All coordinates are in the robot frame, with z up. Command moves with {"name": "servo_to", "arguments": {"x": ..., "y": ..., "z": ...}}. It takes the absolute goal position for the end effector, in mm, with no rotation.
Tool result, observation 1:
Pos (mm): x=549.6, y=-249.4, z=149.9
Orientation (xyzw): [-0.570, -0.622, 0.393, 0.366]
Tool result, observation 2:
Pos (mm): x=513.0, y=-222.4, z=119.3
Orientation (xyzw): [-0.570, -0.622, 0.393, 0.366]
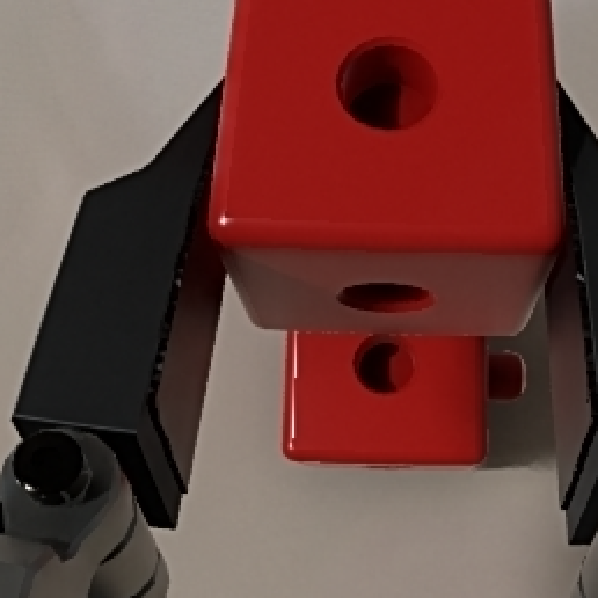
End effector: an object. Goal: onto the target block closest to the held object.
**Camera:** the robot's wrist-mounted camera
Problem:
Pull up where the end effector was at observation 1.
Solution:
x=549.6, y=-249.4, z=149.9
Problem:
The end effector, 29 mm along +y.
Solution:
{"name": "servo_to", "arguments": {"x": 513.0, "y": -193.4, "z": 119.3}}
